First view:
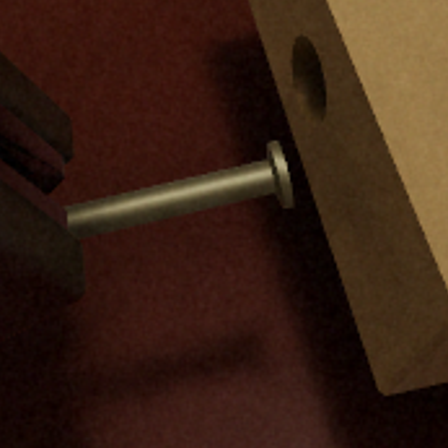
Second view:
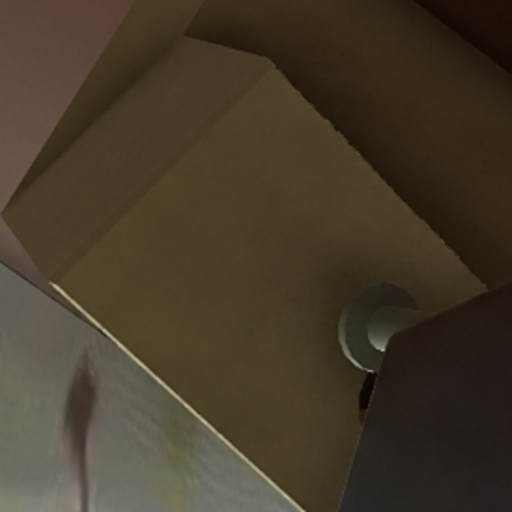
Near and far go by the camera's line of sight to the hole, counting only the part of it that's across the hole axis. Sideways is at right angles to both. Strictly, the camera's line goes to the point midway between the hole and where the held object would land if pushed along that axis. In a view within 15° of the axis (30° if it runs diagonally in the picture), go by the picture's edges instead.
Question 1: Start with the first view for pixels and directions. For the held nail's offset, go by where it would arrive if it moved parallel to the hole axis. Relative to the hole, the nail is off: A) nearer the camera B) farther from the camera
A

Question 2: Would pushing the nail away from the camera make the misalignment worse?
No

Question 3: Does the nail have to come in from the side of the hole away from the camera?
No

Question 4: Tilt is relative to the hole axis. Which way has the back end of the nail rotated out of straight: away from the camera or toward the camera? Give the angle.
Away from the camera, 11°

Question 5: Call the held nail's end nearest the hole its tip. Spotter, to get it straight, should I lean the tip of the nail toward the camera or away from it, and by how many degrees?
Away from the camera, 11°

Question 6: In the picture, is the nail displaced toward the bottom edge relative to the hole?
Yes

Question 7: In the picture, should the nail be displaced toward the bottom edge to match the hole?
No

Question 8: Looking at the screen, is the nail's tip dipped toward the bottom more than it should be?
No

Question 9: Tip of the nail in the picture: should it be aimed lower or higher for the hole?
lower
